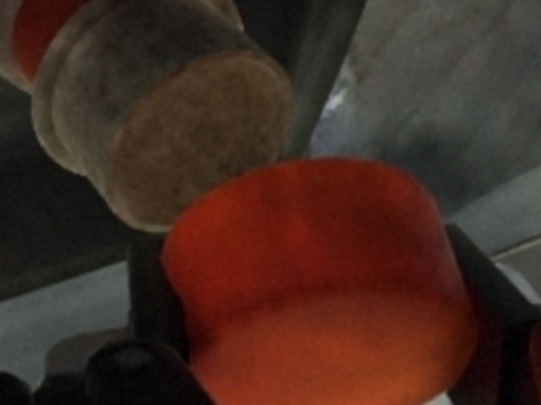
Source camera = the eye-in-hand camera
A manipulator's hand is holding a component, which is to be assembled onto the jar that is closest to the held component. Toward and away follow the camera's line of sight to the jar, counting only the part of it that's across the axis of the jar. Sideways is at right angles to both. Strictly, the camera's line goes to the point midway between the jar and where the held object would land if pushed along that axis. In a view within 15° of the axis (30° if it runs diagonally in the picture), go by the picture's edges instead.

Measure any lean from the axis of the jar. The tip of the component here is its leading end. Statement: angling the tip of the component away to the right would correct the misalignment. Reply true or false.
false
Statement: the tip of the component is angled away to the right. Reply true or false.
true
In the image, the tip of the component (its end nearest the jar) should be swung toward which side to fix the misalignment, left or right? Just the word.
left
